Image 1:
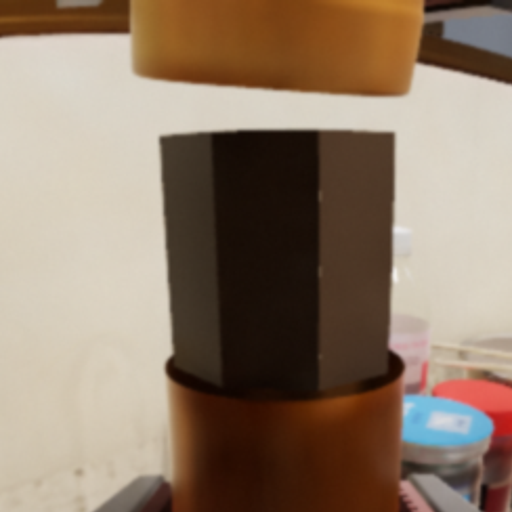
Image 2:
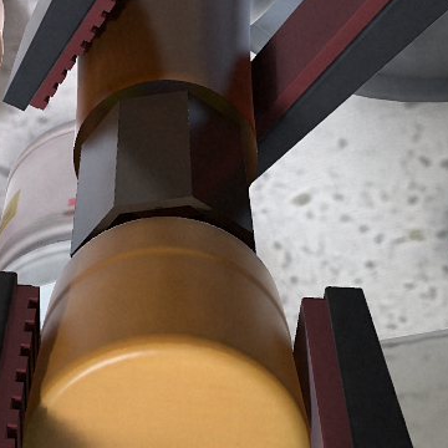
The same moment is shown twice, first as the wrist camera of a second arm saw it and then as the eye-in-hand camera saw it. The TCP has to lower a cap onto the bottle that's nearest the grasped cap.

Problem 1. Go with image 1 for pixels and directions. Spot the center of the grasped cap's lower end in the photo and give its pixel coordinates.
(270, 77)
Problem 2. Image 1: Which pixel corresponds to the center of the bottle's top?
(280, 130)
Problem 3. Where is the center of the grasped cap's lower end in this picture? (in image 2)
(165, 320)
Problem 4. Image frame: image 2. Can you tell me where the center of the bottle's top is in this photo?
(166, 275)
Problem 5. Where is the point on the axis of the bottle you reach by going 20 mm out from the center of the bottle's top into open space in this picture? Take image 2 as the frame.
(167, 375)
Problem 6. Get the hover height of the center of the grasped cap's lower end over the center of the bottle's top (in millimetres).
6.9 mm
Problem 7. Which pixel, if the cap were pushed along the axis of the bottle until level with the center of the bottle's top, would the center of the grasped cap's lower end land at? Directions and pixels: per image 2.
(165, 288)
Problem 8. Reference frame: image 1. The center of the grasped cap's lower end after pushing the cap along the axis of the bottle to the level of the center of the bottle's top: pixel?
(272, 130)
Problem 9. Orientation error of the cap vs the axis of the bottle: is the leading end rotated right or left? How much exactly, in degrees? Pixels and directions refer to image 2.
0°
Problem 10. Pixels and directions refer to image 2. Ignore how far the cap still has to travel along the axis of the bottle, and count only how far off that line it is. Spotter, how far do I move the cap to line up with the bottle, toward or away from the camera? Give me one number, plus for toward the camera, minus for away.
+2.5 mm
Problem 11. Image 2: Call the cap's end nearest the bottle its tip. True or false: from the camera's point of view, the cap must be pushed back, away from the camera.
False
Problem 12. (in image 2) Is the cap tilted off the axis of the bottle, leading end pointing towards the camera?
No
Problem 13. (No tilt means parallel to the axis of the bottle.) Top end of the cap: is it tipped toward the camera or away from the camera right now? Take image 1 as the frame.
toward
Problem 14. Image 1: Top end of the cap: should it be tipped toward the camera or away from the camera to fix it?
away
